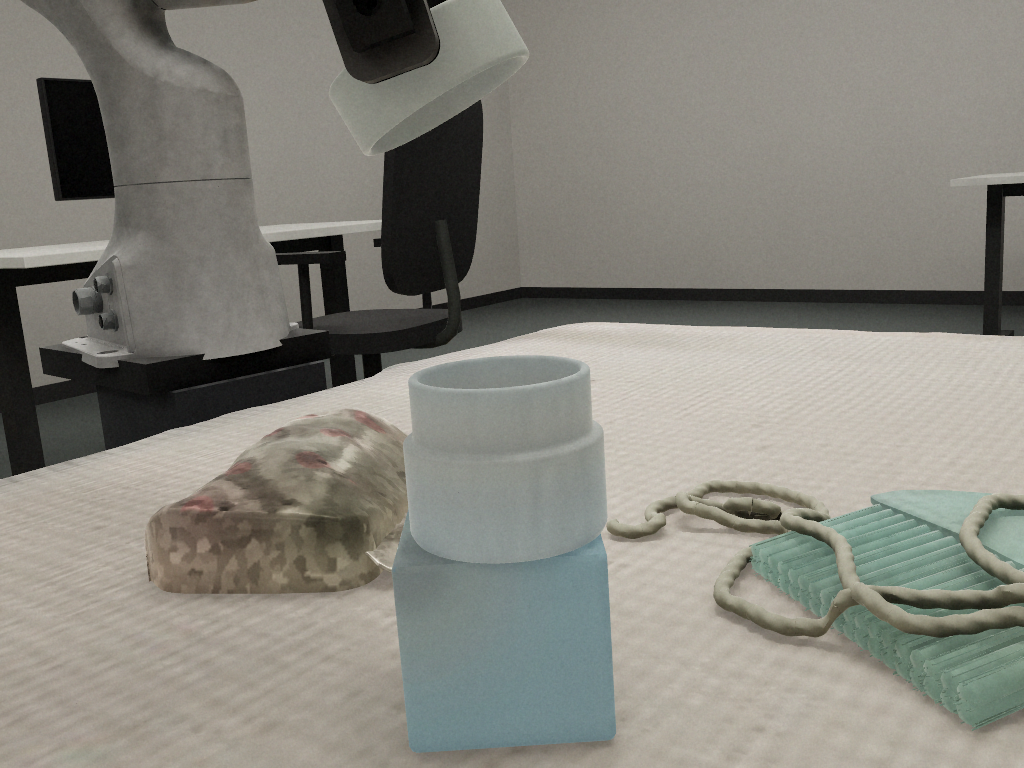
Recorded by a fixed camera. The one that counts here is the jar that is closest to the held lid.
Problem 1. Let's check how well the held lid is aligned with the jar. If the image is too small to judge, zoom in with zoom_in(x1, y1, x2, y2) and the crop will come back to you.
zoom_in(190, 0, 680, 490)
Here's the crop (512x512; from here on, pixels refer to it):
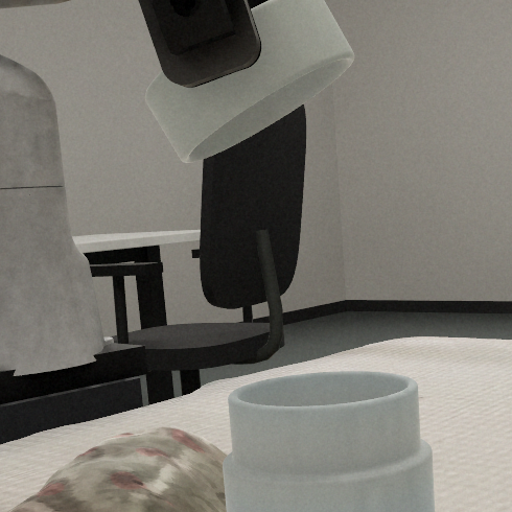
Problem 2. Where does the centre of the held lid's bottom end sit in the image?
(269, 111)
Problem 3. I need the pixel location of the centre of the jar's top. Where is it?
(322, 387)
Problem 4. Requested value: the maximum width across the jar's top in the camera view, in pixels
189 px
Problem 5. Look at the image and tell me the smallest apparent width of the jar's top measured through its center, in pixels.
35 px
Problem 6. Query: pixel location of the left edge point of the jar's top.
(226, 394)
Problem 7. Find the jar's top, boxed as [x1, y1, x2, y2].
[228, 370, 416, 407]
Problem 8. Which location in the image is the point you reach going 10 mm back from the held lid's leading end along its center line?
(248, 75)
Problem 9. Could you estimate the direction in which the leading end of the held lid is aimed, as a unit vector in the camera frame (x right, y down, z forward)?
[0.51, 0.85, 0.14]
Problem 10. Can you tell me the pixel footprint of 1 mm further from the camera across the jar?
0.8
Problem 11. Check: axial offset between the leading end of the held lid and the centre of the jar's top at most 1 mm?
no
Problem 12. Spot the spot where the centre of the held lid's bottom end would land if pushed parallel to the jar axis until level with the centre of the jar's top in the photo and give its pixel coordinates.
(288, 371)
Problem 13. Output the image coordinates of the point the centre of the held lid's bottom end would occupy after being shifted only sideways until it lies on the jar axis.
(302, 99)
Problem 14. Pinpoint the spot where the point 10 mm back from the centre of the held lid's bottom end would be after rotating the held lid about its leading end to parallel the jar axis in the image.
(266, 69)
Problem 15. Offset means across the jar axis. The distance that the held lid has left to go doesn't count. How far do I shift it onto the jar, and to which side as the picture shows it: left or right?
8.1 mm to the right
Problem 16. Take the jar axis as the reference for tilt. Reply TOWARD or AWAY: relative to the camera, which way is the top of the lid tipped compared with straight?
AWAY
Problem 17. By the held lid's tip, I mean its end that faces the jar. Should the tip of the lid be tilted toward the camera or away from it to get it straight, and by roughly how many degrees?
Away from the camera, 3°
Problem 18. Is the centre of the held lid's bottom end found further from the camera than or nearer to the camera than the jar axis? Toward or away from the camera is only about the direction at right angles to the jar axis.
further
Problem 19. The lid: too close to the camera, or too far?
Too far
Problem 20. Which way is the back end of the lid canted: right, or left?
It's canted left.
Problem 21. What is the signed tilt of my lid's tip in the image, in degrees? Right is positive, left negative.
27°
